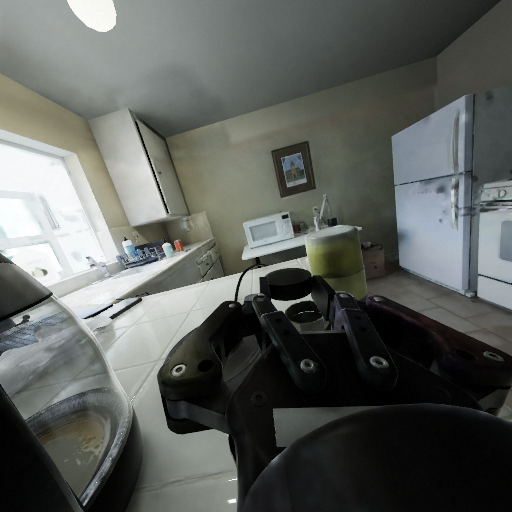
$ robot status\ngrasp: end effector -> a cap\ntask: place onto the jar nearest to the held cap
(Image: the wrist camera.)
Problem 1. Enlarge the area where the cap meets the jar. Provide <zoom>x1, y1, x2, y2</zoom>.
<zoom>240, 270, 360, 390</zoom>
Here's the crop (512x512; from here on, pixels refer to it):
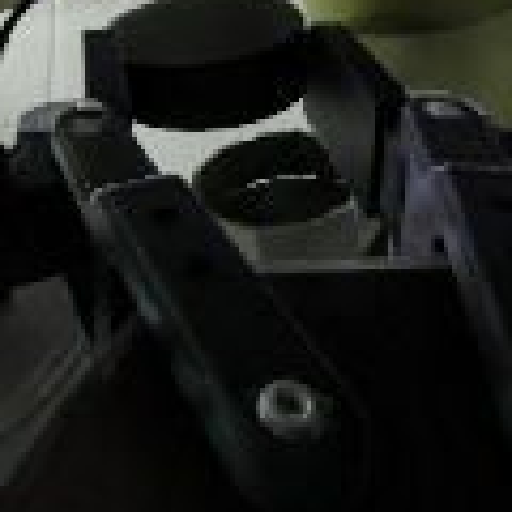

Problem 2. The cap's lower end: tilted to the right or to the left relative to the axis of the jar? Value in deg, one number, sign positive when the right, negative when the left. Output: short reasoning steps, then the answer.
Lower end at (206, 84)
10 mm back along its center line: (200, 42)
If it were straight, that would be at (196, 42)
The difference has a component of 4.0 px to the right
At about 4.63 px/mm, that's 4.0 / 4.63 = 0.9 mm
Its upper end leans asin(0.9 / 10) = 5° that way, so its lower end points to the left
=> -5

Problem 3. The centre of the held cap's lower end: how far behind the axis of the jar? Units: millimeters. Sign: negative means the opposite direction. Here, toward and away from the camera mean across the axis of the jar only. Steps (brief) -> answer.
Lower end at (206, 84), jar at (278, 175)
Gap along the axis ≈ 20.1 mm
Pushed straight on, it lands at (225, 164)
Its miss has a component of 19.9 px away from the viewer
Scale that way ≈ 2.47 px/mm
Offset = 19.9 / 2.47 = 8.1 mm
=> 8.1
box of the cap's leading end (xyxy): [107, 45, 311, 133]
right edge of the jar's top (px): (370, 159)
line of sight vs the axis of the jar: 58 degrees
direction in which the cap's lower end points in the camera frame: [0.17, 0.96, 0.24]
